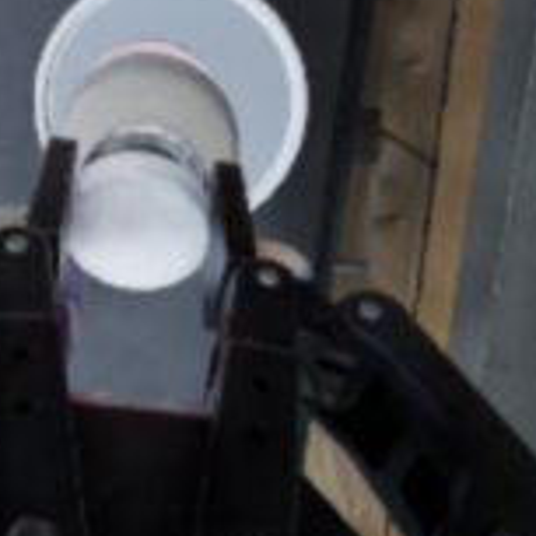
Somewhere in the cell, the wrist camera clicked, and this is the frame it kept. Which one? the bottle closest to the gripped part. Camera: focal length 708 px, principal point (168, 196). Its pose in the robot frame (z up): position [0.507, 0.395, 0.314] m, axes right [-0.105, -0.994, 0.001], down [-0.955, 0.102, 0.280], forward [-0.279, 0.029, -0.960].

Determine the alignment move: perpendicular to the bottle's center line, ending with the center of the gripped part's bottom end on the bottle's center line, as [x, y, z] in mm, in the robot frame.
[-0.3, -0.4, 0.0]
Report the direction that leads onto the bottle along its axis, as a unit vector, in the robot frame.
[0.00, 0.00, -1.00]
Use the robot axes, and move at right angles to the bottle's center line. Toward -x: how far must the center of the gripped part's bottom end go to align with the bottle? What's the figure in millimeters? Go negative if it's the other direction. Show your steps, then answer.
Move to the right ≈ 0.5 mm, along [-0.23, -0.97, 0.00]
Move away from the viewer ≈ 0.2 mm, along [-0.97, 0.23, 0.00]
x: 0.5 × -0.23 + 0.2 × -0.97 = -0.3 mm
Final answer: 0.3
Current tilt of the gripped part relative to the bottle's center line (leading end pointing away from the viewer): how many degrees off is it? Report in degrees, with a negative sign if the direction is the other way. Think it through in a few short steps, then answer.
If it were straight, the gripped part would be seen about 18° from end-on
It's seen about 41° from end-on
Its rear end leans 41 - 18 = 23° away from the viewer, so its leading end points toward the viewer
Final answer: -23
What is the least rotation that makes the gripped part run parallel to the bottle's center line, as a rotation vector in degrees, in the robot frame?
[6, 23, 0]
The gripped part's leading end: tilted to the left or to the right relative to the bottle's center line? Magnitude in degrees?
0 deg
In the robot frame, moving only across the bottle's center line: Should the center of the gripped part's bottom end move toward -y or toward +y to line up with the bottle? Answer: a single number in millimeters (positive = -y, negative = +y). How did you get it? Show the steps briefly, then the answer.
Move to the right ≈ 0.5 mm, along [-0.23, -0.97, 0.00]
Move away from the viewer ≈ 0.2 mm, along [-0.97, 0.23, 0.00]
y: 0.5 × -0.97 + 0.2 × 0.23 = -0.4 mm
Final answer: 0.4
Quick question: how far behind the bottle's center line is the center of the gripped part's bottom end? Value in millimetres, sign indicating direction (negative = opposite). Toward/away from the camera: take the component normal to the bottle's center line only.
-0.2
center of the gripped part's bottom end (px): (138, 211)
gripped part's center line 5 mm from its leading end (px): (136, 225)
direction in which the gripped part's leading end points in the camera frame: [0.05, -0.64, 0.77]
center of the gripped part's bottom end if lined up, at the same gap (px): (140, 212)
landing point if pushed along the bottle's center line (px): (140, 195)
